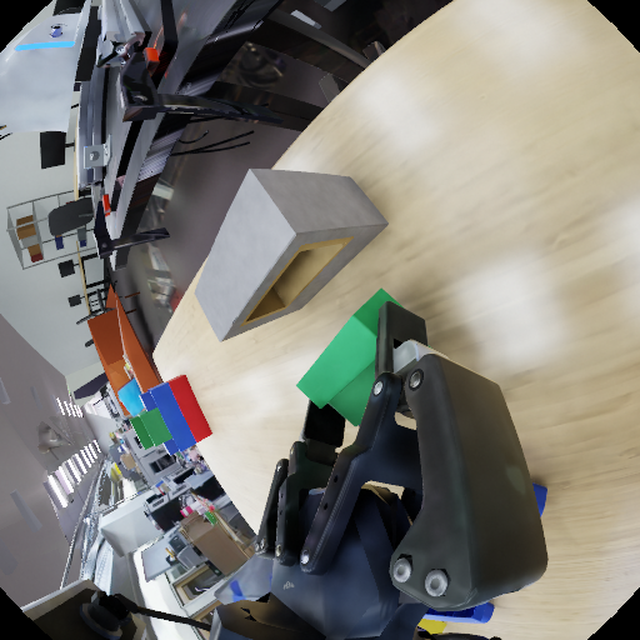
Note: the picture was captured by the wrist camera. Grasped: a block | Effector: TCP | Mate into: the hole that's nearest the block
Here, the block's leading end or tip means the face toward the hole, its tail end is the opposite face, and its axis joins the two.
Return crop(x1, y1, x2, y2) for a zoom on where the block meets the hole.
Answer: crop(170, 190, 420, 440)
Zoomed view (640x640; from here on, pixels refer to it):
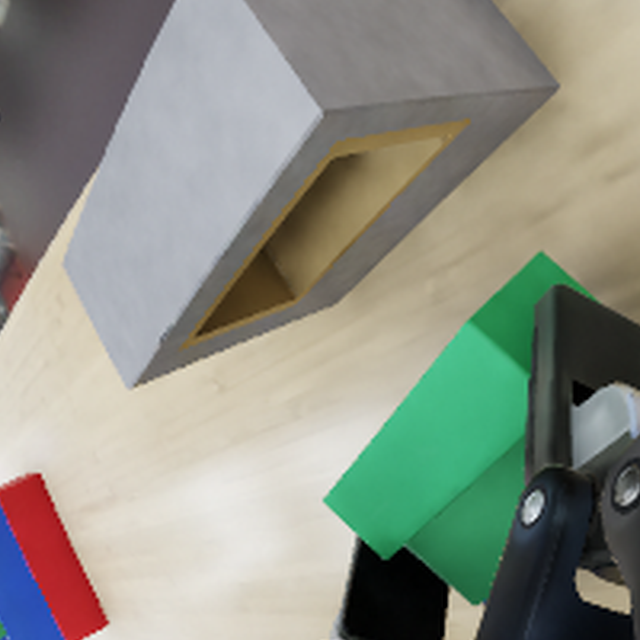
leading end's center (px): [423, 385]
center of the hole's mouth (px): [311, 243]
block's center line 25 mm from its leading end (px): [518, 471]
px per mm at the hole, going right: 4.9
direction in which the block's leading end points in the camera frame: [-0.73, -0.66, 0.14]
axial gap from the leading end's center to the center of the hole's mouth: 37.0 mm
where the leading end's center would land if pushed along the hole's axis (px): [324, 231]
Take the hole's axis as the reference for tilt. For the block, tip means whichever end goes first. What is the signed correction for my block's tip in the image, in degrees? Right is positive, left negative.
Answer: 15°
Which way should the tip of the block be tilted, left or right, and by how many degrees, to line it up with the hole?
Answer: Right, 15 degrees
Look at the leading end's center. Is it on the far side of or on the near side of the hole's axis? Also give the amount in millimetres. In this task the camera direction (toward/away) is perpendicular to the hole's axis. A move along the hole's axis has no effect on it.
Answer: Can't tell exactly from this view: somewhere between 11.0 mm to the near side and 1.0 mm to the near side. A closer look or another angle would help.
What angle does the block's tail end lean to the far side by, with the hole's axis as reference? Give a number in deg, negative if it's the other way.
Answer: -1
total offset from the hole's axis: 4.2 mm
